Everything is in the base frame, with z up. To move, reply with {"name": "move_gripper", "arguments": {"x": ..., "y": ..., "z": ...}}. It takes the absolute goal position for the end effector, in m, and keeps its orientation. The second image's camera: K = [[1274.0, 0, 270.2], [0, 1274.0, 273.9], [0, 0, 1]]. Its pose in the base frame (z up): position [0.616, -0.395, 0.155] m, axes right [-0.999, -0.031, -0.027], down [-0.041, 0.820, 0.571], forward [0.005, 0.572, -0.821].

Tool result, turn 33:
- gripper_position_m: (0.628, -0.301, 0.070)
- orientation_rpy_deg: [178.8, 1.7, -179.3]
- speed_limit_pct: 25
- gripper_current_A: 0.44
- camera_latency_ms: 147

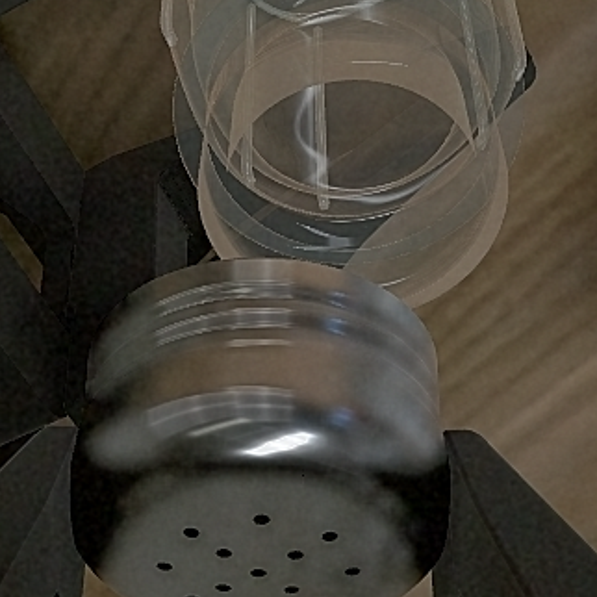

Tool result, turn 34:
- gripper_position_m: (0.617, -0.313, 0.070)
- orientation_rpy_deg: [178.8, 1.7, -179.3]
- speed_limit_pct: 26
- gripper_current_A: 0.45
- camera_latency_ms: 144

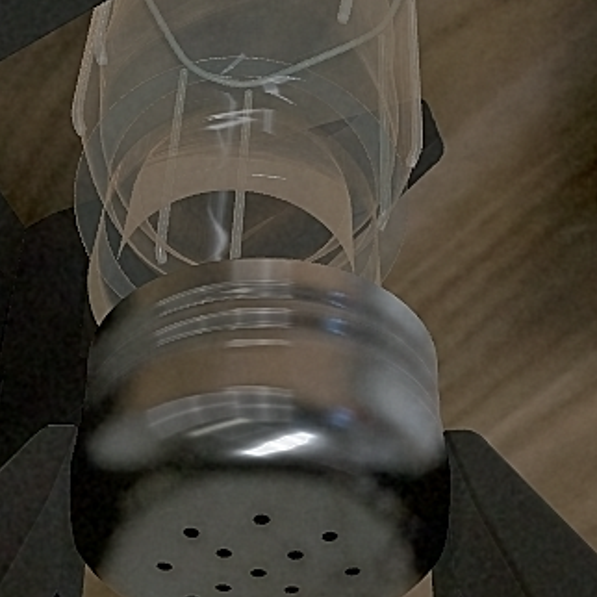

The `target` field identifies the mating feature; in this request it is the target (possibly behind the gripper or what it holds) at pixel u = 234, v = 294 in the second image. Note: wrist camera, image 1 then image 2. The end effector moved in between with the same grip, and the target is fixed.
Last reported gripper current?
0.45 A
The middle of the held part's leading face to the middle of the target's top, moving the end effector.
{"name": "move_gripper", "arguments": {"x": 0.620, "y": -0.315, "z": 0.059}}
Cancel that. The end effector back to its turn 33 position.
{"name": "move_gripper", "arguments": {"x": 0.628, "y": -0.301, "z": 0.070}}
